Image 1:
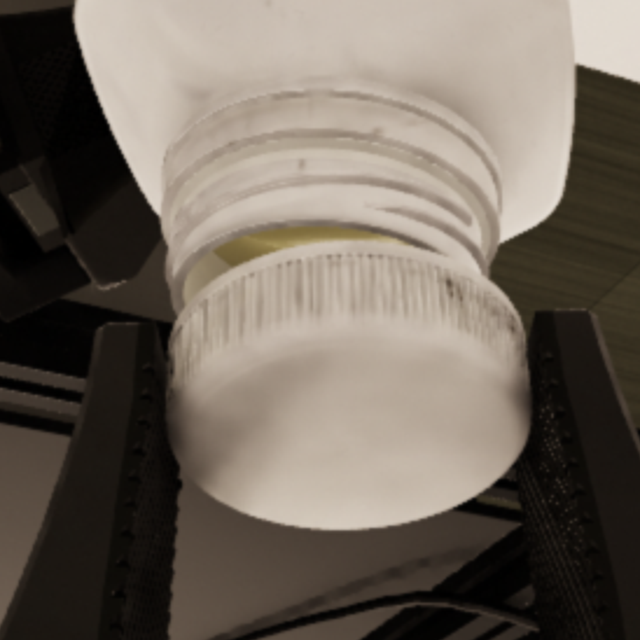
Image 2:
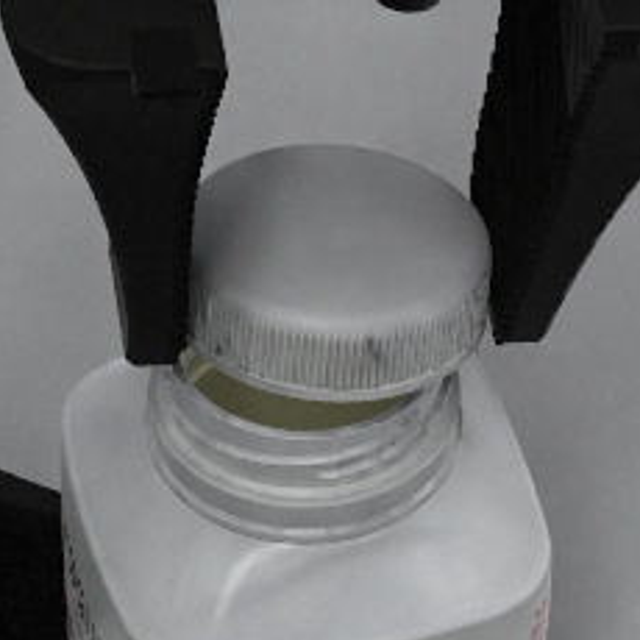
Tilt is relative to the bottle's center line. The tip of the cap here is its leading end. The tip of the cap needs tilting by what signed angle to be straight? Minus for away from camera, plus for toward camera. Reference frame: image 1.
+8°
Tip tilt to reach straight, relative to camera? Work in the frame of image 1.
8° toward the camera.
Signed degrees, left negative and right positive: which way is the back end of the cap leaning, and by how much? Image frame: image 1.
+4°
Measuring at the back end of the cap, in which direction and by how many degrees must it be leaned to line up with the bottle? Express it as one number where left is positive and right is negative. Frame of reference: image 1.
+4°
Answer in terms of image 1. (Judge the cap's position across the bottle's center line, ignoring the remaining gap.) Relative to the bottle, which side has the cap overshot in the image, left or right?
Right
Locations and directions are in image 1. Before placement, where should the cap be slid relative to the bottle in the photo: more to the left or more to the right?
It should be slid more to the left.
